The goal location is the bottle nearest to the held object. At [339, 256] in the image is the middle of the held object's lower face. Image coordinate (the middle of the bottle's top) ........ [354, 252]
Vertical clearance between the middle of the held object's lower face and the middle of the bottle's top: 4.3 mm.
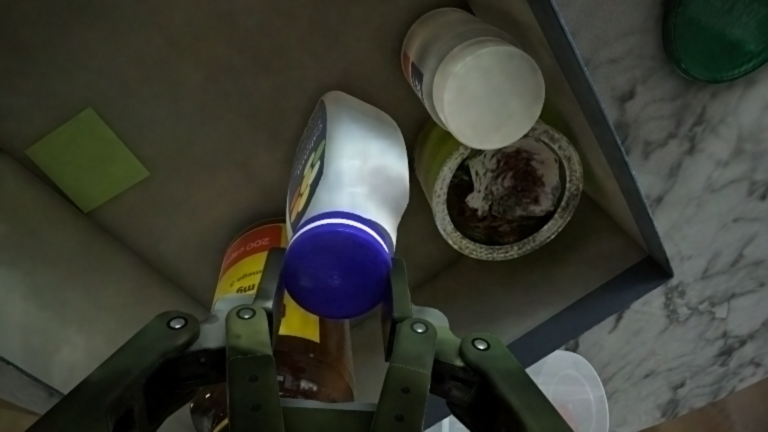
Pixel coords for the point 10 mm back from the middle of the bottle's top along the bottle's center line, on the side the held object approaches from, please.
[356, 266]
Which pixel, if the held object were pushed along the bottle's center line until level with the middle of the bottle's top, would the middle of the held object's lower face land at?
[338, 250]
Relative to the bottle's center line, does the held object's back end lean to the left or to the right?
left
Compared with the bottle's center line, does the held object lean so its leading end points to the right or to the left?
right
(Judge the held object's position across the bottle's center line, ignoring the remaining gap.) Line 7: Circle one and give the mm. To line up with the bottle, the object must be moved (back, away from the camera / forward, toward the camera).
Back, away from the camera, 2.1 mm
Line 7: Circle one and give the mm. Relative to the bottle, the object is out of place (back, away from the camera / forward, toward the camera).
Forward, toward the camera, 2.1 mm
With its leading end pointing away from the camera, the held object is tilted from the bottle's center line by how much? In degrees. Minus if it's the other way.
2
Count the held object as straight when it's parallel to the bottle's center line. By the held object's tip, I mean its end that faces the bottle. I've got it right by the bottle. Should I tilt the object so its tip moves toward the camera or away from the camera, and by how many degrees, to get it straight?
Tip toward the camera, 2°
